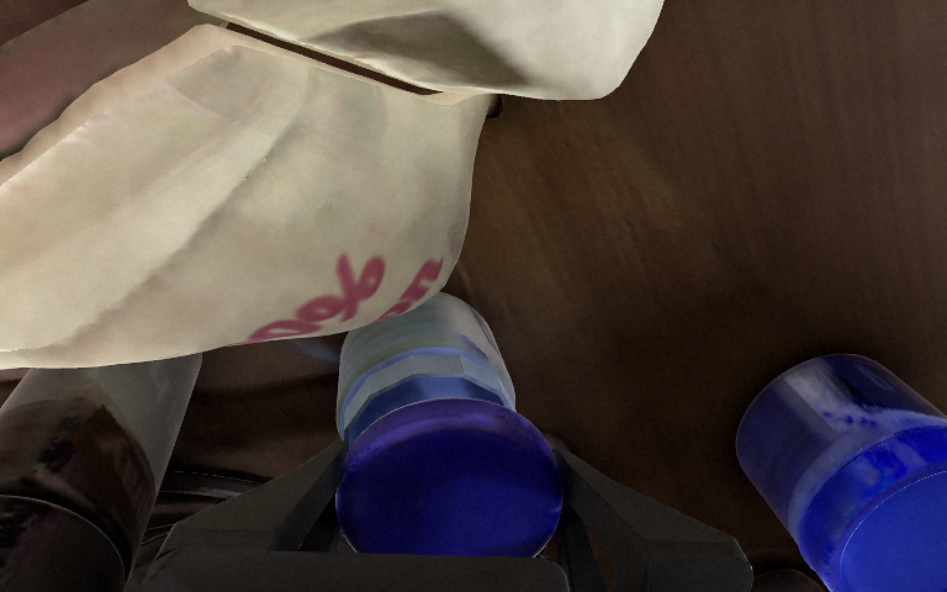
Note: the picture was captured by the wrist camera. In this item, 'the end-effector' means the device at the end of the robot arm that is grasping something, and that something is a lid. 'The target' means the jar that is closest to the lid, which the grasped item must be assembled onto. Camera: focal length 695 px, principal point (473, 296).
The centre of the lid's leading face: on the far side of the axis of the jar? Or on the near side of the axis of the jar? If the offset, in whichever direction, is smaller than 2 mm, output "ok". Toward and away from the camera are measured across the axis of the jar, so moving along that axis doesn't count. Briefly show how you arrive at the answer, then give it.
Leading end at (451, 479), jar at (433, 446)
Gap along the axis ≈ 16.4 mm
Pushed straight on, it lands at (444, 441)
Its miss has a component of 2.9 px to the near side
Scale that way ≈ 2.63 px/mm
Offset = 2.9 / 2.63 = 1.1 mm
So: ok
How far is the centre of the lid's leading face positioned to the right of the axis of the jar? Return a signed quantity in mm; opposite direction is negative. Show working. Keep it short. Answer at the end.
Leading end at (451, 479), jar at (433, 446)
Gap along the axis ≈ 16.4 mm
Pushed straight on, it lands at (444, 441)
Its miss has a component of 12.1 px right
Scale that way ≈ 3.37 px/mm
Offset = 12.1 / 3.37 = 3.6 mm
So: 3.6
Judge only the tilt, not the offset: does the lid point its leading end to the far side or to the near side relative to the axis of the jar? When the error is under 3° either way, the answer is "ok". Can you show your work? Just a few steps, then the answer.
If it were straight, the lid would be seen about 43° from end-on
It's seen about 41° from end-on
Its tail end leans 43 - 41 = 2° to the near side, so its leading end points to the far side
So: ok
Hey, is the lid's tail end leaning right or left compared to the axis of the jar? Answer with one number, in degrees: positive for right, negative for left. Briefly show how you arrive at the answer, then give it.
Leading end at (451, 479)
10 mm back along its center line: (451, 505)
If it were straight, that would be at (456, 505)
The difference has a component of 4.2 px left
At about 3.8 px/mm, that's 4.2 / 3.8 = 1.1 mm
Its tail end leans asin(1.1 / 10) = 6° that way, so its leading end points right
So: -6
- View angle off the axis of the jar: 40°
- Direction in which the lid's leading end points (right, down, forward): [-0.04, -0.44, 0.89]
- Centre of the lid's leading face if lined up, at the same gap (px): (439, 484)
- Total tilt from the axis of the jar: 7°
